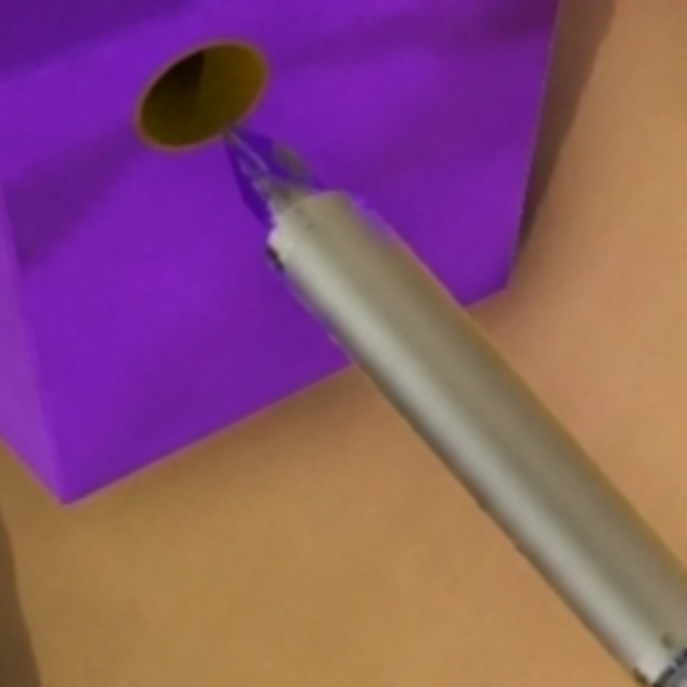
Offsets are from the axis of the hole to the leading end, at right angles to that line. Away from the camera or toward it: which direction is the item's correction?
Away from the camera.

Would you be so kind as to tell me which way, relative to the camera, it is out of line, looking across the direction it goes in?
Toward the camera

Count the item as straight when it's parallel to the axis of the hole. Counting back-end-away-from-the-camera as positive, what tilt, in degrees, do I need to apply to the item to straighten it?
8 degrees

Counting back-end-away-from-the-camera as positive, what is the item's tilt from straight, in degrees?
-8 degrees

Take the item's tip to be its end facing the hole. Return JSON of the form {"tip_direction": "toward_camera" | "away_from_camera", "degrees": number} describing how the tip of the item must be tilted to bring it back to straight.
{"tip_direction": "toward_camera", "degrees": 8}
